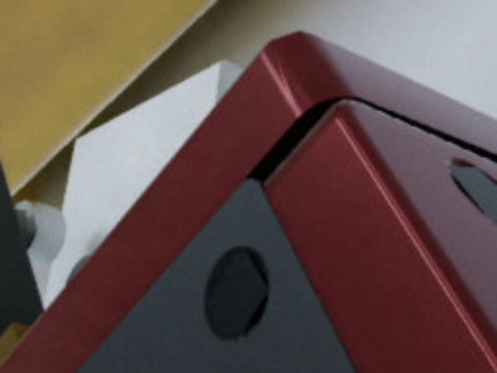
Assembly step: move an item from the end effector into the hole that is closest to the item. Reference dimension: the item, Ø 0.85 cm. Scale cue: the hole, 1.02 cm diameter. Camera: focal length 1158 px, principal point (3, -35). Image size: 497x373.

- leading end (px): (50, 237)
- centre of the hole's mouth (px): (81, 287)
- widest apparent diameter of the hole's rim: 72 px
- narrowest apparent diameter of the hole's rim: 33 px
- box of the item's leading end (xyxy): [33, 208, 67, 266]
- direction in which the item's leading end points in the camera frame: [0.83, 0.35, 0.44]
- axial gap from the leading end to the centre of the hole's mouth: 6.7 mm
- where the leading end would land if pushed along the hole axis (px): (88, 253)
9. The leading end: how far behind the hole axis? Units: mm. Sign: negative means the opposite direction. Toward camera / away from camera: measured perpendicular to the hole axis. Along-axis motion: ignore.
1.9
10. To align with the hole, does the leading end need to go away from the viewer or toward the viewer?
toward
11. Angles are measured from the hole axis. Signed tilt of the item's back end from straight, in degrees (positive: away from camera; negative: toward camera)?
-7°
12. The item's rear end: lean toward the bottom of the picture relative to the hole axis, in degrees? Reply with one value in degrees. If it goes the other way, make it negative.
6
